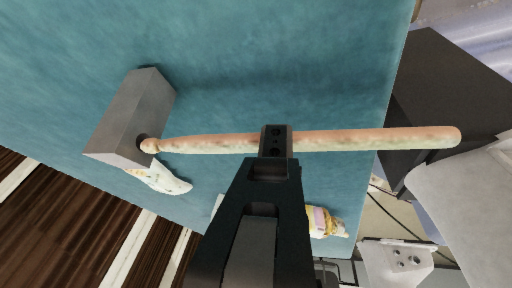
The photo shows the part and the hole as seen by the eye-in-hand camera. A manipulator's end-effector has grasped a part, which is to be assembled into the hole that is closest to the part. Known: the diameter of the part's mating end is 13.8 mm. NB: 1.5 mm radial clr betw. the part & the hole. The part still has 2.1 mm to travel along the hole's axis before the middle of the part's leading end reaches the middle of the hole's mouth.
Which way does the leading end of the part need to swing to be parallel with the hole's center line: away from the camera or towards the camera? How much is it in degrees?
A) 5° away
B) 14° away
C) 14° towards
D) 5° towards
A
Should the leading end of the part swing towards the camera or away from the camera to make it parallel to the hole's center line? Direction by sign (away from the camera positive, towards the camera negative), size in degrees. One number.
5
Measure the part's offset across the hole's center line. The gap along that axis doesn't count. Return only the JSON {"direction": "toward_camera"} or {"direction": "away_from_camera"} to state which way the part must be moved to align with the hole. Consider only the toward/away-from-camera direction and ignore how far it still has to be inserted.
{"direction": "away_from_camera"}
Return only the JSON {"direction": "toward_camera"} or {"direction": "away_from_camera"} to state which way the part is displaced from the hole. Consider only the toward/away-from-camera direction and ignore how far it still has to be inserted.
{"direction": "toward_camera"}
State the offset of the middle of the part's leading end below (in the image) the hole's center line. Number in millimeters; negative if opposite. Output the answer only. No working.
3
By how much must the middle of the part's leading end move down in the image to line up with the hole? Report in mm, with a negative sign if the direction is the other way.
-3
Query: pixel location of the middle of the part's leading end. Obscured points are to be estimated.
[141, 146]
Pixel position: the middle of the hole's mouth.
[144, 142]
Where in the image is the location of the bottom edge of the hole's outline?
[144, 152]
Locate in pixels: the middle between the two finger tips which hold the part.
[277, 144]
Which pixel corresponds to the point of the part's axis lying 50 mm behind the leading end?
[195, 144]
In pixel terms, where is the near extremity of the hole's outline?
[135, 142]
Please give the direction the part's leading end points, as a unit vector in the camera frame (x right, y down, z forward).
[-0.99, 0.03, 0.14]
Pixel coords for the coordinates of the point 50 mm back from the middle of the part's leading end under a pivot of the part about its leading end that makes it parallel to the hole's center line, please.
[193, 144]
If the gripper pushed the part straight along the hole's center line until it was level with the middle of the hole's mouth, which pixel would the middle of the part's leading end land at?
[139, 146]
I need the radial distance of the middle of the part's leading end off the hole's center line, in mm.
6 mm
